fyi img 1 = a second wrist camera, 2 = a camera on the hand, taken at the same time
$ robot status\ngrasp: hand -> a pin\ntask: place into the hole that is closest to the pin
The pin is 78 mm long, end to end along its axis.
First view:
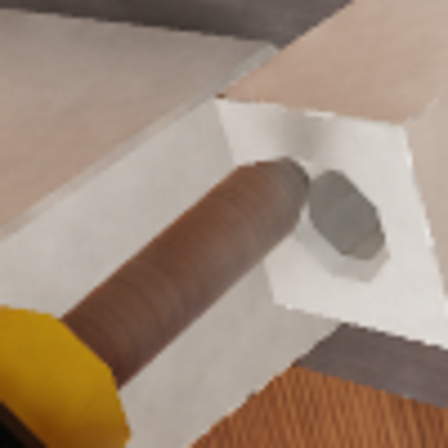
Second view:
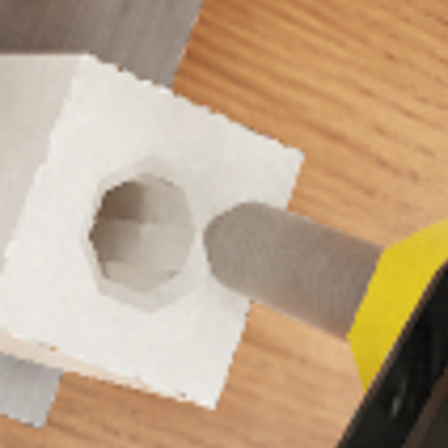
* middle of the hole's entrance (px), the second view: (151, 233)
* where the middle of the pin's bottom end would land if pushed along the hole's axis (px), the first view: (304, 166)
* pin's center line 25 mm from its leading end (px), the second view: (369, 295)
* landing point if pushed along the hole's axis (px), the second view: (213, 234)
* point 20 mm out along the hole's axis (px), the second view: (271, 249)

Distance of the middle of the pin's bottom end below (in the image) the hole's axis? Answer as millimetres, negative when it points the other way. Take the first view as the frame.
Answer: -6

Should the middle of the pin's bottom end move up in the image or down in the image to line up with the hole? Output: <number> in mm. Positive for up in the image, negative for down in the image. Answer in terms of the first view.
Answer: -6
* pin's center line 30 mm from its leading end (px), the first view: (97, 347)
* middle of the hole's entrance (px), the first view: (333, 222)
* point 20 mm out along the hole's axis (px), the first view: (191, 331)
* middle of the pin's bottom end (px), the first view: (292, 175)

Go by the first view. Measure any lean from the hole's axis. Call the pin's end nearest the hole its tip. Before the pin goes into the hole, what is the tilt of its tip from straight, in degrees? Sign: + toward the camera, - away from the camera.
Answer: -6°

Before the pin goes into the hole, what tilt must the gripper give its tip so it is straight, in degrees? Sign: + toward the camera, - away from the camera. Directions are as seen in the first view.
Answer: +6°
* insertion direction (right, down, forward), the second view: [-0.61, 0.05, 0.79]
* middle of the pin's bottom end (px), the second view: (222, 236)
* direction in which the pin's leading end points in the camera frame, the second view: [-0.57, -0.06, 0.82]

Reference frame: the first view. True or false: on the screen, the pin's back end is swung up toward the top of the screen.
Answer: False
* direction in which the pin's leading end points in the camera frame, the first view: [0.63, -0.55, 0.55]

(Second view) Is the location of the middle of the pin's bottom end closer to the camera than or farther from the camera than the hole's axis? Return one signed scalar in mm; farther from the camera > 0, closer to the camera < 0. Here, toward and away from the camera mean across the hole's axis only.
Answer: 6

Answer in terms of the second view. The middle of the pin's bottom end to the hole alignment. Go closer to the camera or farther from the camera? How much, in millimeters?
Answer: closer, 6 mm
